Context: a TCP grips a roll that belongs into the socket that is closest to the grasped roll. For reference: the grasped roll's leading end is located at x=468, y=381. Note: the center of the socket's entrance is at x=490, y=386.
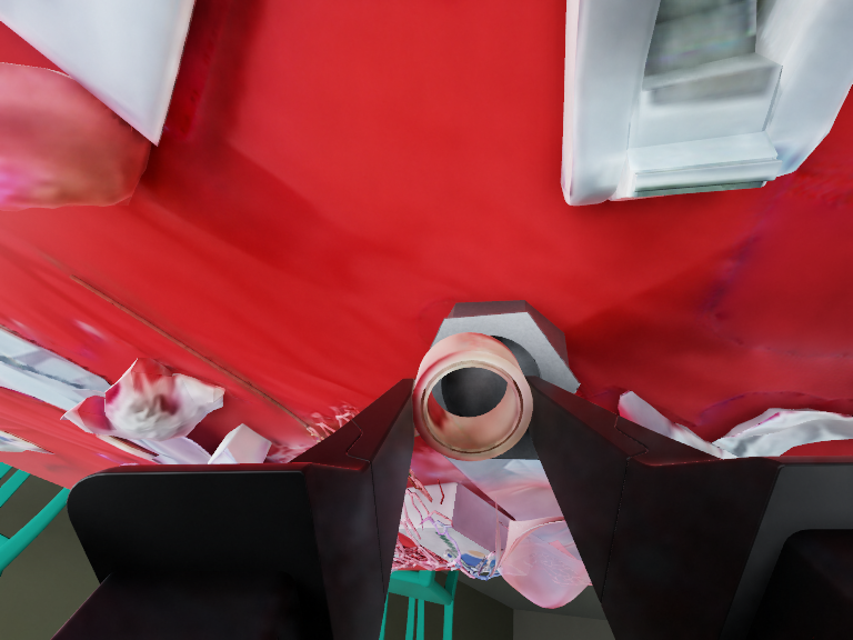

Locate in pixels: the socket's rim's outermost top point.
x=490, y=335

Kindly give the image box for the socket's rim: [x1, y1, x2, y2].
[441, 335, 543, 437]

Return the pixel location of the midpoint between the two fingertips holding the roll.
x=462, y=391

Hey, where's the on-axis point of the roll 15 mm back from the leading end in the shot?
x=471, y=404

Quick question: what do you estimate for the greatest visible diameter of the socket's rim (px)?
105 px

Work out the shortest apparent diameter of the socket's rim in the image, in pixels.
100 px

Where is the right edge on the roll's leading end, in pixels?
x=522, y=380

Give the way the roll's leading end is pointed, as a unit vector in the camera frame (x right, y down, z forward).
[0.07, -0.27, 0.96]

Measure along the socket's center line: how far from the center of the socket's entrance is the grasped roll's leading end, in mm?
Can't tell exactly when looking along the axis: probably 3 to 17 mm. A side view would settle it.

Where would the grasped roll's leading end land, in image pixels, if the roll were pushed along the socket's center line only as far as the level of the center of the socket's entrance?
x=471, y=378

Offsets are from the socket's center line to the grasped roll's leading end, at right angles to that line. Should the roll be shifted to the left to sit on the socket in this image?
No

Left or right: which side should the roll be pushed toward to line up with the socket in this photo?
right

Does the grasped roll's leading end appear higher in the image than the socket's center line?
Yes

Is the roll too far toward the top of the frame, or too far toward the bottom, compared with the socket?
Too far toward the top

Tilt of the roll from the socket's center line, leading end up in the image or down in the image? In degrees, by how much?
Up, 16.3°

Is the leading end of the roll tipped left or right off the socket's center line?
Left

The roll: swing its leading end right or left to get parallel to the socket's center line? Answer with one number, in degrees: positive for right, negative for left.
+9.4

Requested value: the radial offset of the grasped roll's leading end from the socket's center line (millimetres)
8 mm
